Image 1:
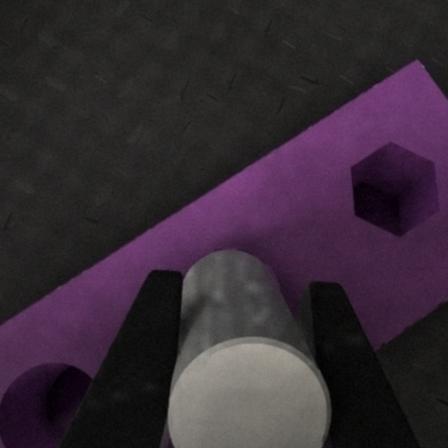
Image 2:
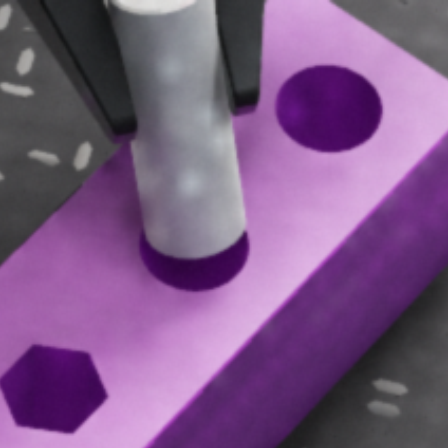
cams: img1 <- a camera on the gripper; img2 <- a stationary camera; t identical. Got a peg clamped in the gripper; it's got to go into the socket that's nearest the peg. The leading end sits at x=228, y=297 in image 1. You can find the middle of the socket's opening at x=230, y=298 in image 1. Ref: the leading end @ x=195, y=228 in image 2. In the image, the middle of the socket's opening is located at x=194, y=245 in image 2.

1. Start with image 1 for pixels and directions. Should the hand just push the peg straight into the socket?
Not yet. Swing the peg's back end 3.4° left and 18.5° toward the top of the picture, pivoting on its leading end. Then push it straight in.
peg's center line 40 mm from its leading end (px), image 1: x=244, y=384
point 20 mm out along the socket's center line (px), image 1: x=228, y=287
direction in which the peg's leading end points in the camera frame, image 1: [-0.11, -0.16, 0.98]
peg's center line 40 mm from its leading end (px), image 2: x=164, y=27
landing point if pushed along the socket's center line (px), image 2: x=194, y=244
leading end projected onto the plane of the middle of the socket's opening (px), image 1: x=229, y=299
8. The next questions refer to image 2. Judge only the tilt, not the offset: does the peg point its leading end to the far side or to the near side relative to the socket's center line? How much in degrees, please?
near side, 16.3°
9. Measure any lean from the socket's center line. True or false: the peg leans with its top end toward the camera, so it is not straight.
False
